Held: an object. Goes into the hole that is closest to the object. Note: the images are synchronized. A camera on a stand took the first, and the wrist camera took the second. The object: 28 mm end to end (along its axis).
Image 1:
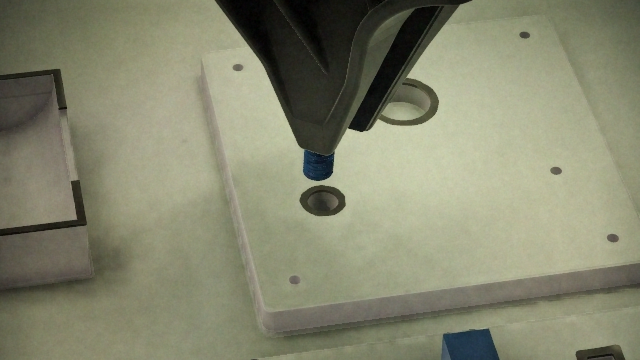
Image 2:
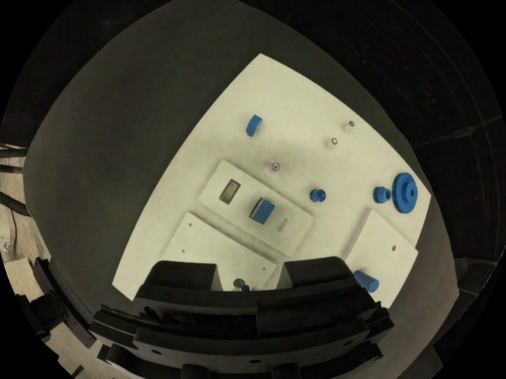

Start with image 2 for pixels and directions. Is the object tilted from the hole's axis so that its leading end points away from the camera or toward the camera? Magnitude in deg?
away, 1°

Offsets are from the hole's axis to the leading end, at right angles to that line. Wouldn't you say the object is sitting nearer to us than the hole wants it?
Yes

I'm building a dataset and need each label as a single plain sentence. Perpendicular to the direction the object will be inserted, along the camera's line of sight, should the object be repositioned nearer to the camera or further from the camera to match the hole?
It should be repositioned further from the camera.
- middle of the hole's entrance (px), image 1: (323, 200)
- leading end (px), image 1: (317, 171)
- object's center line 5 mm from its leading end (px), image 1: (318, 158)
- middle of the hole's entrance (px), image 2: (239, 283)
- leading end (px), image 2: (245, 288)
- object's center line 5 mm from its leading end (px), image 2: (245, 290)
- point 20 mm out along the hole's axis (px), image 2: (239, 292)
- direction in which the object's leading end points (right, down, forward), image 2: [-0.07, 0.08, 0.99]
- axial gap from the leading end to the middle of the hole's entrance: 18 mm
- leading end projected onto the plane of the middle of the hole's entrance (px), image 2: (244, 280)
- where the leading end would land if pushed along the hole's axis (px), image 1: (316, 217)

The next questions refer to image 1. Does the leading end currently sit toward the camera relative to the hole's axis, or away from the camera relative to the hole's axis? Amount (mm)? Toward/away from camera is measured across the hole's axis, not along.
toward, 7 mm
